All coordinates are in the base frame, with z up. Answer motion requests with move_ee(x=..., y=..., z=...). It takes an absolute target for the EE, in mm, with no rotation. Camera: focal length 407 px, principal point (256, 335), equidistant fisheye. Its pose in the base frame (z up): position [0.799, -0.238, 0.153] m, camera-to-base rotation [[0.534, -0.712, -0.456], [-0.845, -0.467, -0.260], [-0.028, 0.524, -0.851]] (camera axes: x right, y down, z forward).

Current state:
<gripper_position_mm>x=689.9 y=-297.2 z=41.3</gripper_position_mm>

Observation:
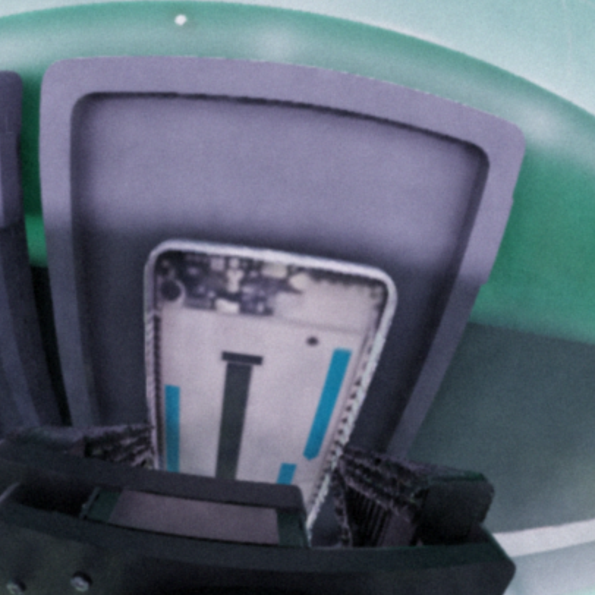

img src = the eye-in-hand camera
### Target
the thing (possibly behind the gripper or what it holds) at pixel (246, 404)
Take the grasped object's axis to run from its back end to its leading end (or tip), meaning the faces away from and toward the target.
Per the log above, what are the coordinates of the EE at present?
x=689.9 y=-297.2 z=41.3

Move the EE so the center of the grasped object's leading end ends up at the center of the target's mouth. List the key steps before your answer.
Now at x=689.9 y=-297.2 z=41.3
Move by x=10.5 y=6.8 z=-10.8
x: 689.9 + 10.5 = 700.4
y: -297.2 + 6.8 = -290.4
z: 41.3 - 10.8 = 30.5
Answer: move_ee(x=700.4, y=-290.4, z=30.5)
